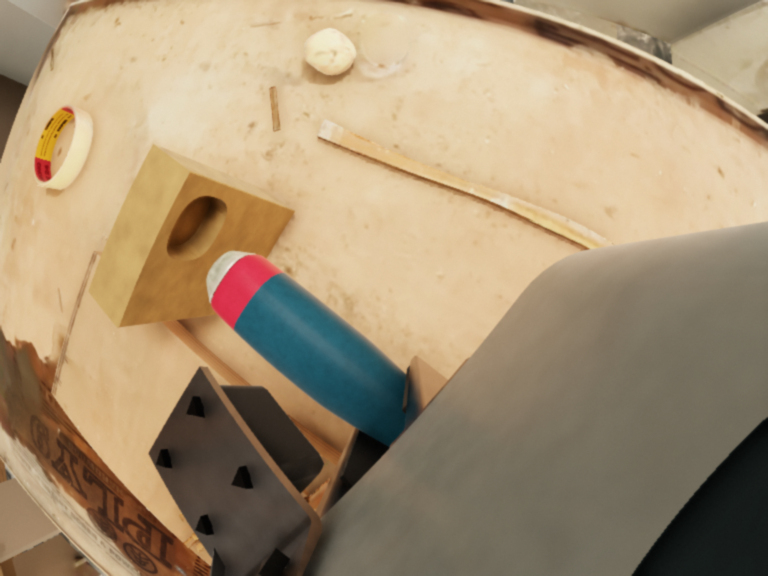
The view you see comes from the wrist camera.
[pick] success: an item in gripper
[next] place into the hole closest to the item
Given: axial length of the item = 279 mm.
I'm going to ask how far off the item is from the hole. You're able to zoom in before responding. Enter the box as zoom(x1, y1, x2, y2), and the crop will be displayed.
zoom(70, 60, 470, 460)
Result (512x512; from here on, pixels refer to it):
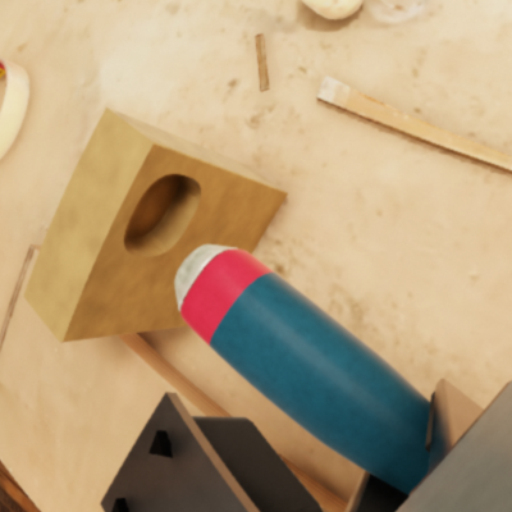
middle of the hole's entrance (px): (163, 216)
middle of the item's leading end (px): (191, 263)
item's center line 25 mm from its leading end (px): (244, 310)
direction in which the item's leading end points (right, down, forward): [-0.78, -0.62, 0.02]
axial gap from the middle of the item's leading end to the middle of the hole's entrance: 23.4 mm
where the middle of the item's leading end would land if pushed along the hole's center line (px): (150, 228)
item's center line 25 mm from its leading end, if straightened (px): (242, 306)
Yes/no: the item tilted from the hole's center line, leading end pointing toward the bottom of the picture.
no
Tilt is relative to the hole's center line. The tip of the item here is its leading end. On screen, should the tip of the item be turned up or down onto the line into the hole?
down
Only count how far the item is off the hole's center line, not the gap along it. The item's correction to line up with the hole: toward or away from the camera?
Away
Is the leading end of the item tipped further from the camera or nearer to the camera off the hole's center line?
nearer
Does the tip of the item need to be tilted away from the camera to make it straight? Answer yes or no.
yes
